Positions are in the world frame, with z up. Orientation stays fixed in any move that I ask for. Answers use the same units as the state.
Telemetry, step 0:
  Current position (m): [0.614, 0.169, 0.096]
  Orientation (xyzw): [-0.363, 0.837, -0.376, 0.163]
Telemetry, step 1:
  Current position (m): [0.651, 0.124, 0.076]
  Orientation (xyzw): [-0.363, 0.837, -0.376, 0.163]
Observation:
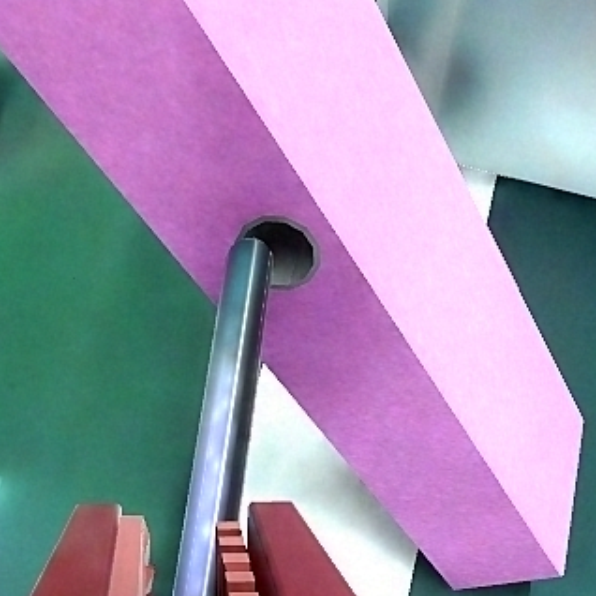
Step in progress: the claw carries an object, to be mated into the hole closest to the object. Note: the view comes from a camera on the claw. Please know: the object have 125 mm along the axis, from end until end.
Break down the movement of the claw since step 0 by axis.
[0.037, -0.045, -0.020]
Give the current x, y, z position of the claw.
[0.651, 0.124, 0.076]
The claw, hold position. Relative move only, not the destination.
[0.000, 0.000, 0.000]
